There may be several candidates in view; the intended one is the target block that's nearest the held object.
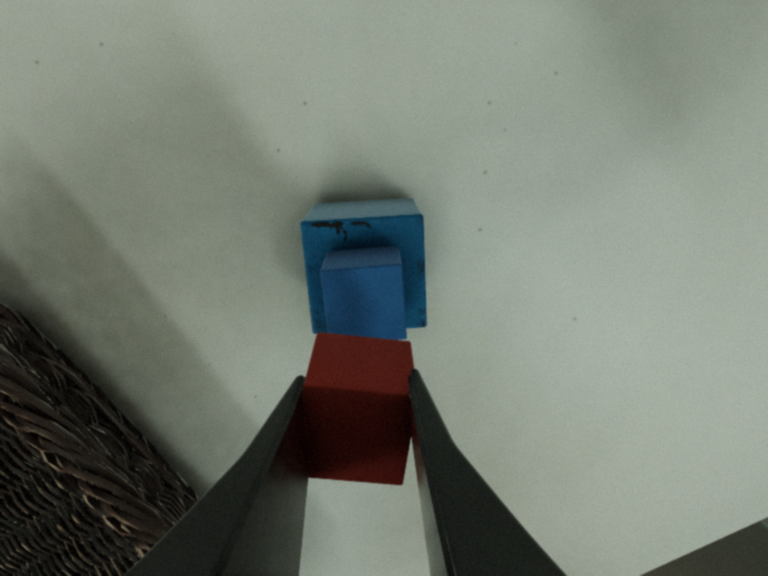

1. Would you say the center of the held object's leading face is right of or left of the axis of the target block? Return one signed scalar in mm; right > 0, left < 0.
0

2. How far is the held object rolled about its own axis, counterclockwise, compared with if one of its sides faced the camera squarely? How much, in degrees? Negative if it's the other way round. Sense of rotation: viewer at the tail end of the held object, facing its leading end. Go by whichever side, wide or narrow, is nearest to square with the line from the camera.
-3

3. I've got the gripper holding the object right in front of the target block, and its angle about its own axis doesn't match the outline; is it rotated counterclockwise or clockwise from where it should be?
It's rotated 11° clockwise from where it should be.

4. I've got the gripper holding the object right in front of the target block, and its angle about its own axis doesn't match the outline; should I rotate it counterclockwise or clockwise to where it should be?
Rotate it 11° counterclockwise.

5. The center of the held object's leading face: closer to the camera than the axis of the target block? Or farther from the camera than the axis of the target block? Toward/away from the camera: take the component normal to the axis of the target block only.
farther

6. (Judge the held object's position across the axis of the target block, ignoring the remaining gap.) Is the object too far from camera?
Yes

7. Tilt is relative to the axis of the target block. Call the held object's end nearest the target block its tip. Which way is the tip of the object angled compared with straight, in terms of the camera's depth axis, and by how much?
Toward the camera, 4°

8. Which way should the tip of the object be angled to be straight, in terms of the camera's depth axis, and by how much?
Away from the camera, 4°

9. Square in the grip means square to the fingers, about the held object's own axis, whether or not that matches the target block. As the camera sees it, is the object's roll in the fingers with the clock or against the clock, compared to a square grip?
with the clock

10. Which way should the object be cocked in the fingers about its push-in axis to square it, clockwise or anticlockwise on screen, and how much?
anticlockwise, 10°

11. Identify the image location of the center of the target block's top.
(364, 306)

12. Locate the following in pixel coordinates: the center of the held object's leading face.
(359, 377)

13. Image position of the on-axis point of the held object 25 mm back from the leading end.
(356, 429)

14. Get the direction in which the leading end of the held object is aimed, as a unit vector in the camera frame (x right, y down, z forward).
[-0.01, -0.38, 0.93]

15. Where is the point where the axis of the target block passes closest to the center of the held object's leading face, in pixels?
(362, 340)

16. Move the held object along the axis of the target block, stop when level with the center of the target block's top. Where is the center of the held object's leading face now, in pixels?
(362, 337)

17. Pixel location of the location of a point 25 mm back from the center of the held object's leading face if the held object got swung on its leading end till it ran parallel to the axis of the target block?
(356, 423)
